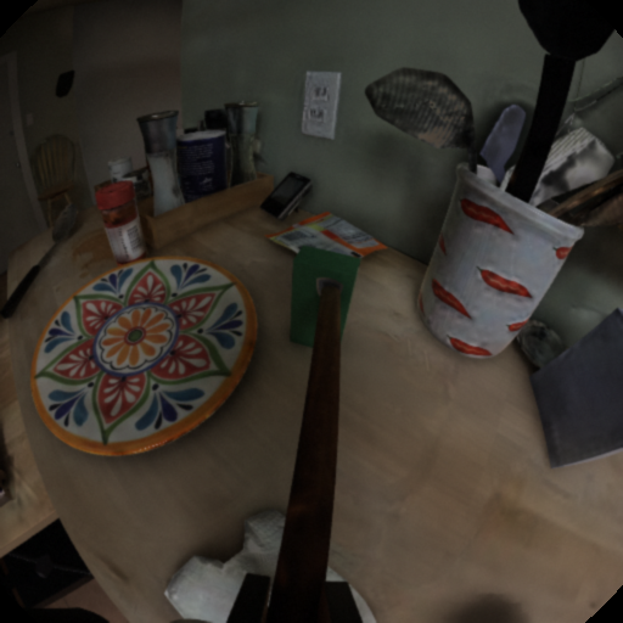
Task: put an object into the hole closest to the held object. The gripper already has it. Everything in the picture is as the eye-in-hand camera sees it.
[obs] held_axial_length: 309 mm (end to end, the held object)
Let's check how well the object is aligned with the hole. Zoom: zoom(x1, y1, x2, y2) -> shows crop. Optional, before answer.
zoom(270, 240, 400, 370)
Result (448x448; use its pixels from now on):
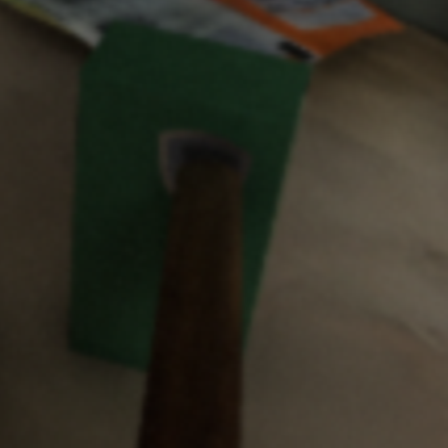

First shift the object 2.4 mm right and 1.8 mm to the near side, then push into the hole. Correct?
Not yet. That move goes the wrong way. Tilt the object's tail end 8 deg left and 13 deg to the far side, pivoting on its leading end. Shift the object 2.4 mm left and 1.8 mm to the near side. Then push it straight in.

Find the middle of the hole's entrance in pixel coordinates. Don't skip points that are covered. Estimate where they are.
(202, 167)

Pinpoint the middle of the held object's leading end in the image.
(207, 184)

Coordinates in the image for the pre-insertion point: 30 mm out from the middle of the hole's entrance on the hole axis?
(167, 252)

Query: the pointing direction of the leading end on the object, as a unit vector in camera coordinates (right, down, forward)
[0.09, -0.53, 0.84]

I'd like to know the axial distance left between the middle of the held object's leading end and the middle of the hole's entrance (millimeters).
2.7 mm

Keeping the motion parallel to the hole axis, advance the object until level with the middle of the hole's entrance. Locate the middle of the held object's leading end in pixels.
(210, 177)
